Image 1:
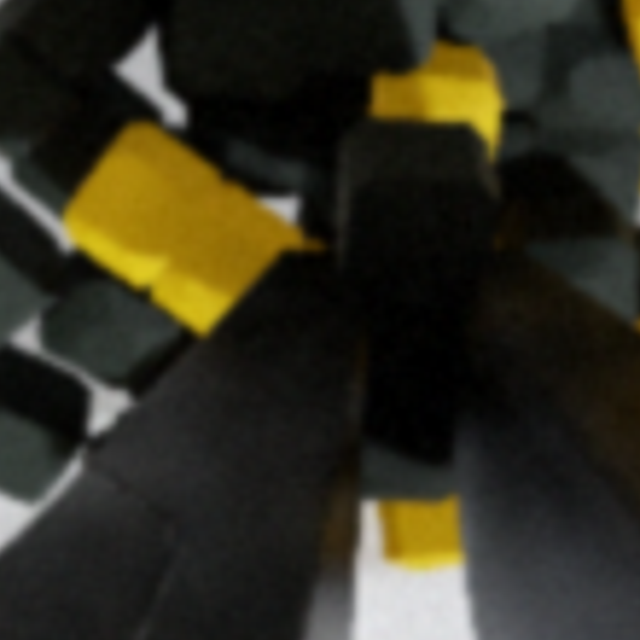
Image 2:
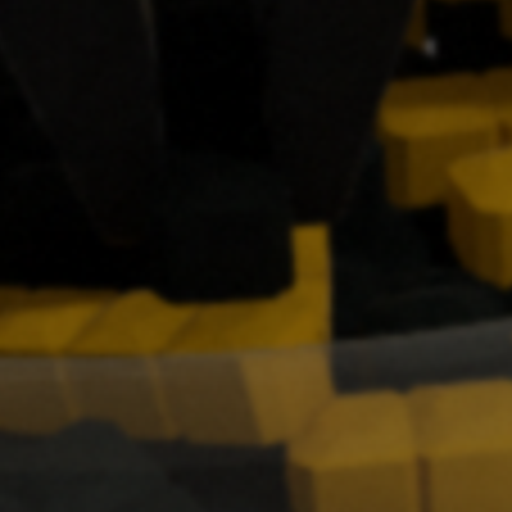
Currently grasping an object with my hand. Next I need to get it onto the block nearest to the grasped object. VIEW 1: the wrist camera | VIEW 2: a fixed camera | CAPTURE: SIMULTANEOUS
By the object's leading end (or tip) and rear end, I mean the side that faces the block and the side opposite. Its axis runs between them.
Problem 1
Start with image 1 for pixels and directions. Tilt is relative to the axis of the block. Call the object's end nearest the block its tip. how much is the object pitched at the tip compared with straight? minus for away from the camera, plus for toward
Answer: +4°

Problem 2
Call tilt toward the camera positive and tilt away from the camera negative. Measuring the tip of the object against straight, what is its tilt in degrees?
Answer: +4°

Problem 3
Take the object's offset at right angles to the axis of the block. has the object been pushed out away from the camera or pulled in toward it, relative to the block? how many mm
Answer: pushed out away from the camera, 2 mm

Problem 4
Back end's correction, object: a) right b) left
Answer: a

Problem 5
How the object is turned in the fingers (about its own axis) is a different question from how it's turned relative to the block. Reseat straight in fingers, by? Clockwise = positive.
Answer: -2°

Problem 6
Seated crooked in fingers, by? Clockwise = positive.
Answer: +2°

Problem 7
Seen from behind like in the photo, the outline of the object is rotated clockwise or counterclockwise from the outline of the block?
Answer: counterclockwise

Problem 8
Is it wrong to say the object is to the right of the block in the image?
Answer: Yes

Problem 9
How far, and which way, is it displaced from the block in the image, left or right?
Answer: 3 mm left

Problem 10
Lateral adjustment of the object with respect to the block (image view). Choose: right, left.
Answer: Right
